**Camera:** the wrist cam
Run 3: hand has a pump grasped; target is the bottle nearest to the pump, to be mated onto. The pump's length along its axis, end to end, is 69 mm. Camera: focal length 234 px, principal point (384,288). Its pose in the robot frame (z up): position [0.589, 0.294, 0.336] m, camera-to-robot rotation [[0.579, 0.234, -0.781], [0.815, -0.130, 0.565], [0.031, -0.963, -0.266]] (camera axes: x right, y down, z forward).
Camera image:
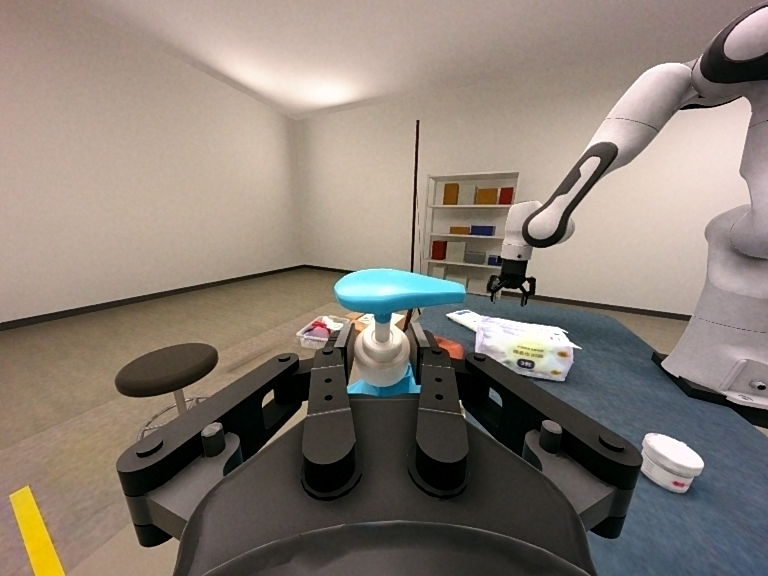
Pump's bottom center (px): (381,361)
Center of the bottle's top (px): (392,367)
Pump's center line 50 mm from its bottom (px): (382,308)
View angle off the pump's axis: 33.2°
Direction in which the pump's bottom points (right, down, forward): [-0.02, 0.77, 0.64]
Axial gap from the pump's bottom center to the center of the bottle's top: 13.4 mm
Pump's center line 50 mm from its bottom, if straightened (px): (384,290)
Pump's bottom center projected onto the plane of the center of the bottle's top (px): (381,378)
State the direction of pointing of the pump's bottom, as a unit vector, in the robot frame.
[-0.33, 0.24, -0.91]
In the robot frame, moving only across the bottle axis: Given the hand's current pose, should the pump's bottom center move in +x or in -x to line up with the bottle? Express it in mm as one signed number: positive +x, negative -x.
-6.3
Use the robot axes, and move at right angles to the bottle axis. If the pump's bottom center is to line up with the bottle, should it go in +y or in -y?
+y
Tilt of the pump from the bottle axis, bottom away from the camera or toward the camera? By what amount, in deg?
Away, 24.0°
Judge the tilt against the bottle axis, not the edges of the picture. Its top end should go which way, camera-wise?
Away from the camera.
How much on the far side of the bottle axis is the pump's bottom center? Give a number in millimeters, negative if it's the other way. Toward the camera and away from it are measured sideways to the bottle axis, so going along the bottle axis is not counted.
-14.0
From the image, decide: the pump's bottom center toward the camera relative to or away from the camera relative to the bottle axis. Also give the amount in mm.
Toward, 14.0 mm
